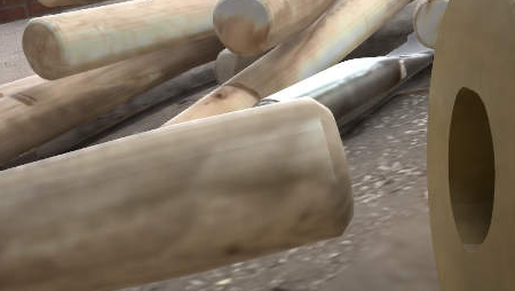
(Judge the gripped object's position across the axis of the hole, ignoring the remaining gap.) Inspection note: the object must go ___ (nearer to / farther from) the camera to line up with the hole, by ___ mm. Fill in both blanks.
Nearer to, 20.5 mm
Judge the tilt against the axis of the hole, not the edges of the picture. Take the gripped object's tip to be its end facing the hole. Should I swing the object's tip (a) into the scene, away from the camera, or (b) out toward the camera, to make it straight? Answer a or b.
b
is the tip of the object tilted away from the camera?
yes
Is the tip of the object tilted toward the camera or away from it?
away
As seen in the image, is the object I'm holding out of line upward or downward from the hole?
upward
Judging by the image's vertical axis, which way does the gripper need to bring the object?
Down
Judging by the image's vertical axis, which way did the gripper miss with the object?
Up
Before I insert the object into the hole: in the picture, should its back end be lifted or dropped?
Lifted
